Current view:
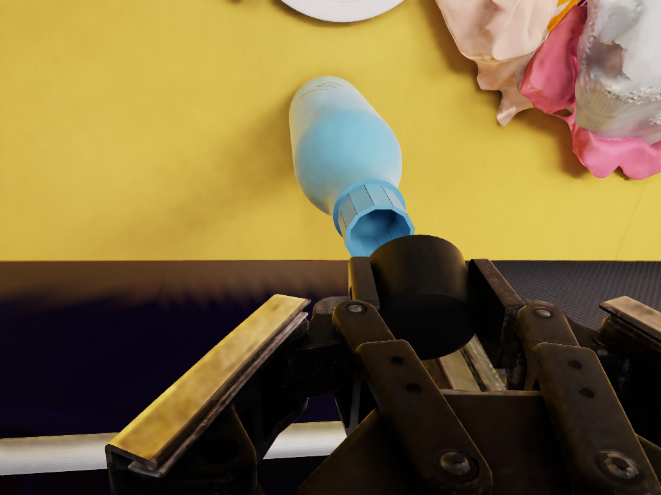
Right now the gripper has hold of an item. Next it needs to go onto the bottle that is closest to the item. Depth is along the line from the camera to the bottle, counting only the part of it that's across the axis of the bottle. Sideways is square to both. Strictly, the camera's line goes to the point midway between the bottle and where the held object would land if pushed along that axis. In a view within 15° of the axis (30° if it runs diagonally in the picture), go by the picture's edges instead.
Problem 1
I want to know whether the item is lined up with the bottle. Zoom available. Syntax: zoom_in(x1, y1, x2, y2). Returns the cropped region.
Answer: zoom_in(300, 150, 520, 370)
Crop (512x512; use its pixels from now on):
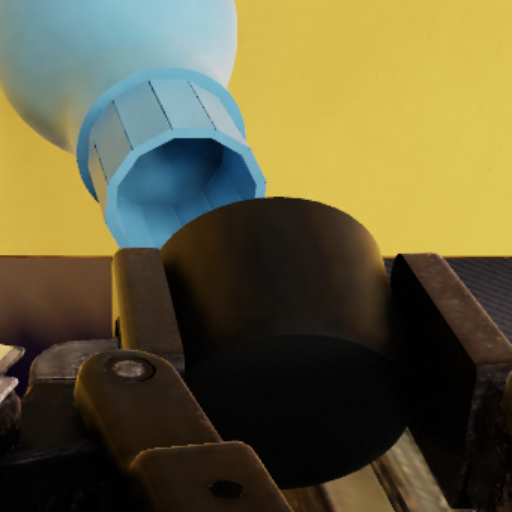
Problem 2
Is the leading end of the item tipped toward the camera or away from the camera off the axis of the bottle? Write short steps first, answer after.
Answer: If it were straight, the item would be seen about 36° from end-on
It's seen about 46° from end-on
Its back end leans 46 - 36 = 10° away from the camera, so its leading end points toward the camera
Answer: toward
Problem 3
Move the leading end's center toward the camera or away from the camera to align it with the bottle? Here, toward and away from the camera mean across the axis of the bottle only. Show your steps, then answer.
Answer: Leading end at (263, 284), bottle at (186, 203)
Gap along the axis ≈ 38.9 mm
Pushed straight on, it lands at (209, 177)
Its miss has a component of 13.2 px toward the camera
Scale that way ≈ 4.53 px/mm
Offset = 13.2 / 4.53 = 2.9 mm
Answer: away
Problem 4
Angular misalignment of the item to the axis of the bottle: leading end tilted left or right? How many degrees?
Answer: 12 deg right
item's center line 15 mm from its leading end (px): (276, 355)
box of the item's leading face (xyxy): [147, 197, 383, 359]
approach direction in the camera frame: [-0.12, -0.48, 0.87]
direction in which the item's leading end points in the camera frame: [0.01, -0.68, 0.73]
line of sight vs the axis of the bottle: 30 deg
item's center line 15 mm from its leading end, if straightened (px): (291, 336)
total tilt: 16 deg
